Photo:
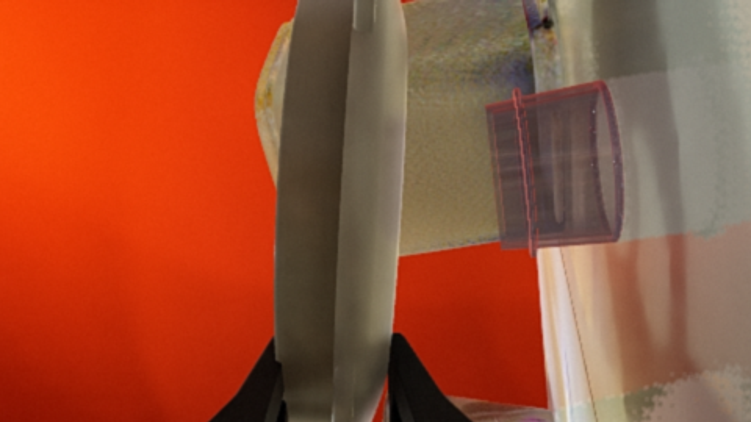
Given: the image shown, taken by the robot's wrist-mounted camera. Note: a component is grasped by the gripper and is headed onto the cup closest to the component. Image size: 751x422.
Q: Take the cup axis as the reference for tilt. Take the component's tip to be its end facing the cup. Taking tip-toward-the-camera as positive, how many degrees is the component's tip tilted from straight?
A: -9.8 degrees
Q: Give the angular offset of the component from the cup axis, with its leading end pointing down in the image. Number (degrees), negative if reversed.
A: +10.4
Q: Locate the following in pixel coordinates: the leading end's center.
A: [393, 212]
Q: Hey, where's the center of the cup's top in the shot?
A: [493, 178]
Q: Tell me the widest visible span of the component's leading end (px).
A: 393 px
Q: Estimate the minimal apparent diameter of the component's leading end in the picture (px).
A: 14 px
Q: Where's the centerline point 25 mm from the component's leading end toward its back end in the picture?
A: [307, 208]
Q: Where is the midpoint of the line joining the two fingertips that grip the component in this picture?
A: [337, 351]
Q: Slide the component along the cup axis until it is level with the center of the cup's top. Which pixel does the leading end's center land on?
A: [495, 198]
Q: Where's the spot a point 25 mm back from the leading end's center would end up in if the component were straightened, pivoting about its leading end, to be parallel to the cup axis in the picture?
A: [310, 223]
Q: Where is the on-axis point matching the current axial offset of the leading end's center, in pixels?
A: [392, 192]
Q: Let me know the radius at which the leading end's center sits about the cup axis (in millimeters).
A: 5.8 mm
